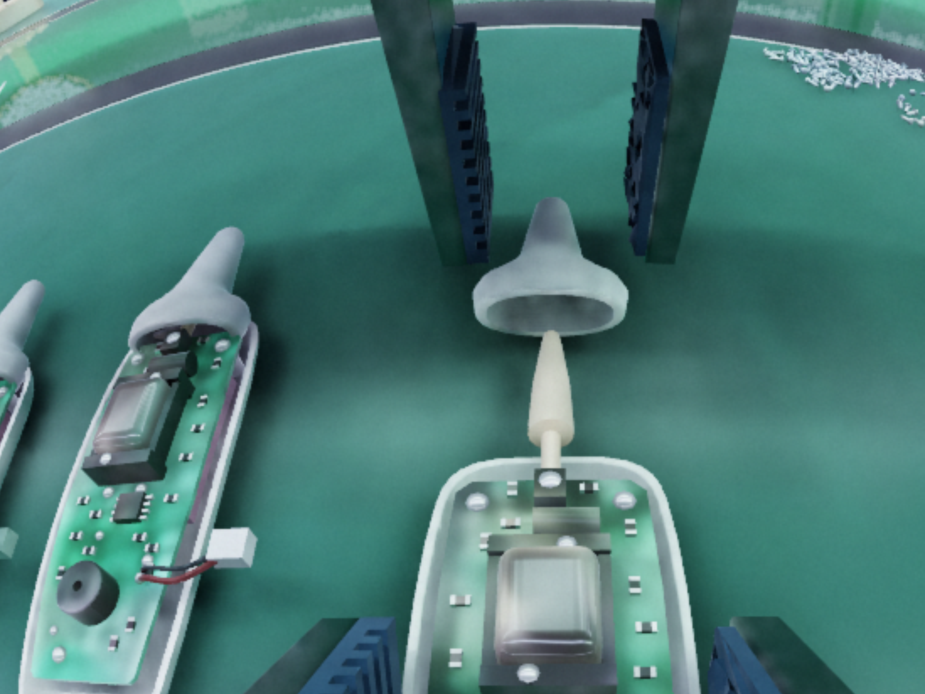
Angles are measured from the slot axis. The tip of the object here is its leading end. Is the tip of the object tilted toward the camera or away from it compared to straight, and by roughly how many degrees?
Away from the camera, 8°
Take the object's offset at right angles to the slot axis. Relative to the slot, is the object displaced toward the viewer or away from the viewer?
Away from the viewer
